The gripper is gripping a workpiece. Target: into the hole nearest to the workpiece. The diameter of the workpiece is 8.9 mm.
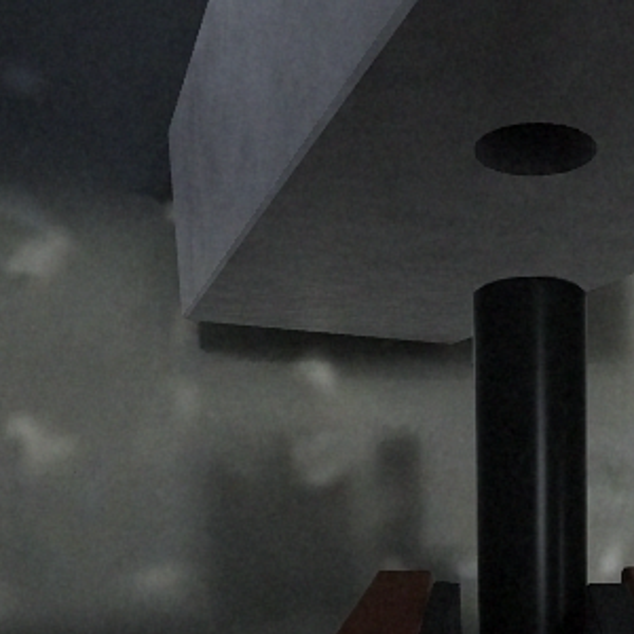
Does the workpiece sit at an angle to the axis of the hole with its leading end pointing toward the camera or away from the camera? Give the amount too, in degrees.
2 deg away
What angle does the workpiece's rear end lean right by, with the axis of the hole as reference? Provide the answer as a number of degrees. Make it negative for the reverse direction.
0
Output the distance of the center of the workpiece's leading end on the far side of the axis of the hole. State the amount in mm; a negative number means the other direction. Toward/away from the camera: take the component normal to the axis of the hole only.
-6
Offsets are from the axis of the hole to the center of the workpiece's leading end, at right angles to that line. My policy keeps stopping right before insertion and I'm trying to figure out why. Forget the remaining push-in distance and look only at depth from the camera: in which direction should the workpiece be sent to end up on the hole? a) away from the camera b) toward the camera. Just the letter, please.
a
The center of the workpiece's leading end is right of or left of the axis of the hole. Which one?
left
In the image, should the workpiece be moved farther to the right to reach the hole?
Yes
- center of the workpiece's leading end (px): [529, 290]
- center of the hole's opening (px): [535, 151]
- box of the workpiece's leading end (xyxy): [471, 272, 586, 305]
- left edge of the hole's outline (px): [472, 152]
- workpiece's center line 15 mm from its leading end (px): [531, 484]
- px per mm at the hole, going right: 12.0
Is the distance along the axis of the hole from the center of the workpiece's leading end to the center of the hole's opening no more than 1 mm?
no
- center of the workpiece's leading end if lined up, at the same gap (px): [537, 307]
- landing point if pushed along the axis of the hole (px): [526, 118]
